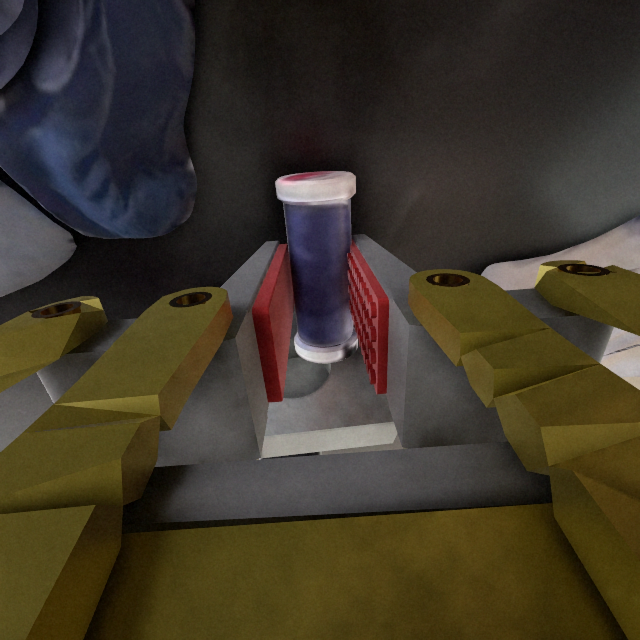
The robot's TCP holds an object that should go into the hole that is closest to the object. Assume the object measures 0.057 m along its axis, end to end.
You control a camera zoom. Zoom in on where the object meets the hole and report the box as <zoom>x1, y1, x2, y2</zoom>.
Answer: <zoom>130, 120, 480, 470</zoom>
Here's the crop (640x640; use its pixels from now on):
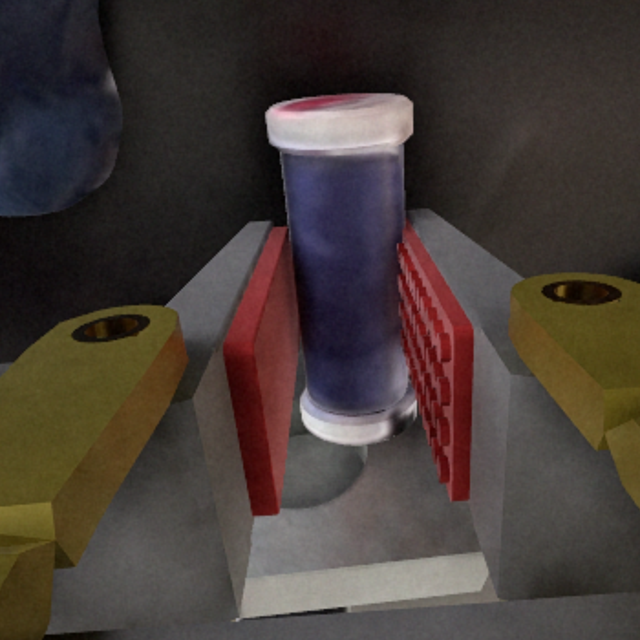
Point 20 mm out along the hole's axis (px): (287, 395)
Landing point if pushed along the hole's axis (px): (360, 426)
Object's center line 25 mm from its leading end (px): (352, 302)
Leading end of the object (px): (359, 414)
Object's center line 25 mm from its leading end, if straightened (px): (355, 334)

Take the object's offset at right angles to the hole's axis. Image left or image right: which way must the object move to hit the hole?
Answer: Image left

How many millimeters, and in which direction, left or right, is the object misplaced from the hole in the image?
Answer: 13.0 mm, right
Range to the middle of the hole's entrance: 11.8 cm

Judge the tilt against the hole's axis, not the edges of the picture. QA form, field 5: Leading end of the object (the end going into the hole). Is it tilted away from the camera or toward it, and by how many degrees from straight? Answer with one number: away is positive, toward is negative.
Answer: -20.8°

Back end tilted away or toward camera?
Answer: away
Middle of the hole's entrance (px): (299, 450)

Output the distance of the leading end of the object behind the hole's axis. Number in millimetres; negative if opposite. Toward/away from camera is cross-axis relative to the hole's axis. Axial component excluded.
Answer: 3.7

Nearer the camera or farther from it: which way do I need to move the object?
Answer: Nearer the camera.
